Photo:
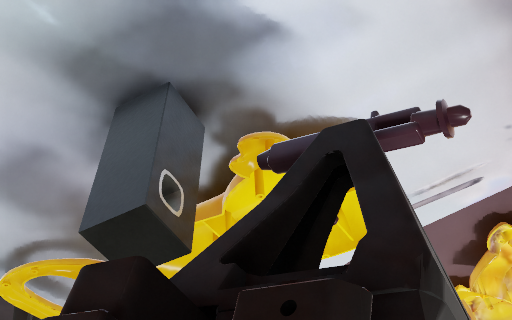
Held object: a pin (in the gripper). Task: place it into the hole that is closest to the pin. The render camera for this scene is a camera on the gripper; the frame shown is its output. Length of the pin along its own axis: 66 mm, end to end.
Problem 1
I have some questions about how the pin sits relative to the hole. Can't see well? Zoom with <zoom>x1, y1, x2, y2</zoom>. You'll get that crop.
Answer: <zoom>110, 60, 360, 310</zoom>
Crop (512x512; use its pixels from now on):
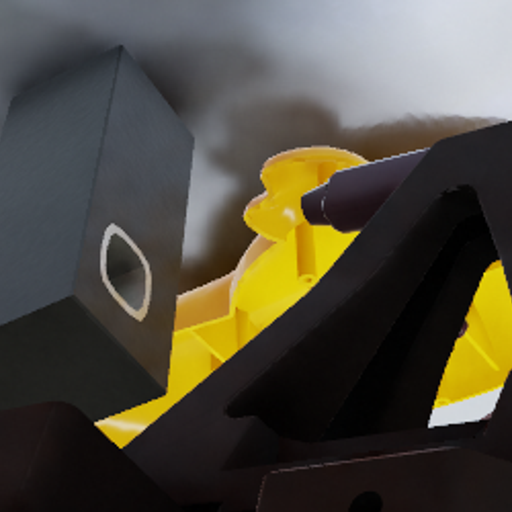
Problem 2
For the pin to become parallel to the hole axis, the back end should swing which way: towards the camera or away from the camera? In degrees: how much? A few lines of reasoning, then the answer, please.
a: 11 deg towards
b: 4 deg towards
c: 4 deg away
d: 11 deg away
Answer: If it were straight, the pin would be seen about 72° from end-on
It's seen about 61° from end-on
Its back end leans 72 - 61 = 11° towards the camera, so its leading end points away from the camera
Answer: d
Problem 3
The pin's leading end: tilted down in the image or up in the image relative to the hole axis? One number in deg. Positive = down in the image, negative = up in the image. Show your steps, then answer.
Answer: Leading end at (309, 209)
10 mm back along its center line: (365, 196)
If it were straight, that would be at (366, 186)
The difference has a component of 9.3 px down in the image
At about 6.51 px/mm, that's 9.3 / 6.51 = 1.4 mm
Its back end leans asin(1.4 / 10) = 8° that way, so its leading end points up in the image
Answer: -8
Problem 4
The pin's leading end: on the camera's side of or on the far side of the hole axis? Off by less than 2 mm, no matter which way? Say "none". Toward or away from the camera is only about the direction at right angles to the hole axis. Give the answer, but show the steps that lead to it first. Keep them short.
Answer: Leading end at (309, 209), hole at (126, 271)
Gap along the axis ≈ 35.5 mm
Pushed straight in, it lands at (122, 288)
Its miss has a component of 10.2 px towards the camera
Scale that way ≈ 2.78 px/mm
Offset = 10.2 / 2.78 = 3.7 mm
Answer: Camera's side
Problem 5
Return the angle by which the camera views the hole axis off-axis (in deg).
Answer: 63 deg
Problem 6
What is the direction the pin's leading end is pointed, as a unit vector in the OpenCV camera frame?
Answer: [-0.85, 0.20, 0.49]
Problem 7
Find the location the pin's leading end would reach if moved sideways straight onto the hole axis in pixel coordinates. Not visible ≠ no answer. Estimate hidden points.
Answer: (310, 193)
